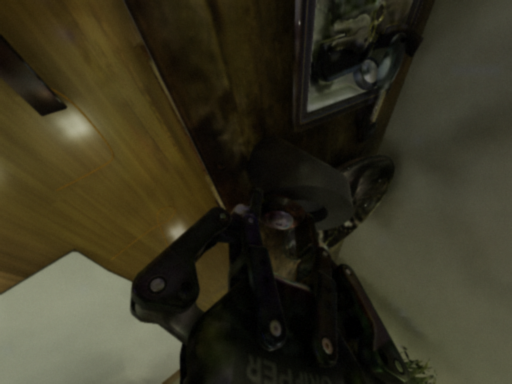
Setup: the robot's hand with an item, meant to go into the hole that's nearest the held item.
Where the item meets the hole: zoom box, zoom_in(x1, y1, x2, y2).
zoom_in(210, 110, 370, 270)
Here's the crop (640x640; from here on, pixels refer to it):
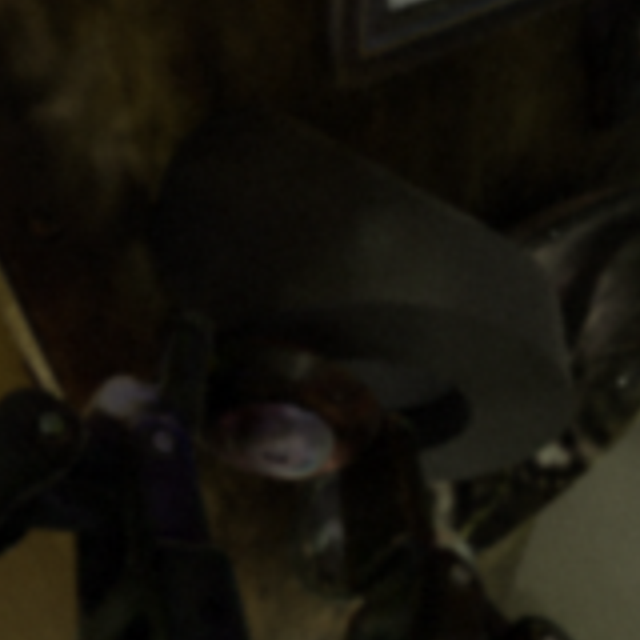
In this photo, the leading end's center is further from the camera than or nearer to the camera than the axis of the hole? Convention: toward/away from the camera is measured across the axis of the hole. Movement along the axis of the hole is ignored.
nearer
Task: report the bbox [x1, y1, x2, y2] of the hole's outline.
[266, 360, 471, 455]
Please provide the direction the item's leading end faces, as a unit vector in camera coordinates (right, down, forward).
[0.23, -0.80, 0.56]
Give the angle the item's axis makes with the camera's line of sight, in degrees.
57
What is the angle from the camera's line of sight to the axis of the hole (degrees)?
62
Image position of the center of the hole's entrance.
(365, 412)
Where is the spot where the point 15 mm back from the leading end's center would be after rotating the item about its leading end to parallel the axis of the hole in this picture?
(274, 419)
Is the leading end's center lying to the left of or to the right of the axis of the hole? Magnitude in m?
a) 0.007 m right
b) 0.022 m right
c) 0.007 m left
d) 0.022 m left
d
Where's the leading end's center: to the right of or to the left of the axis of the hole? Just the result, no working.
left
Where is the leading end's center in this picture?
(281, 364)
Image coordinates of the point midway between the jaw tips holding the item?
(275, 387)
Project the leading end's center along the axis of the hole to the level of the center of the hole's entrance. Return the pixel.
(282, 357)
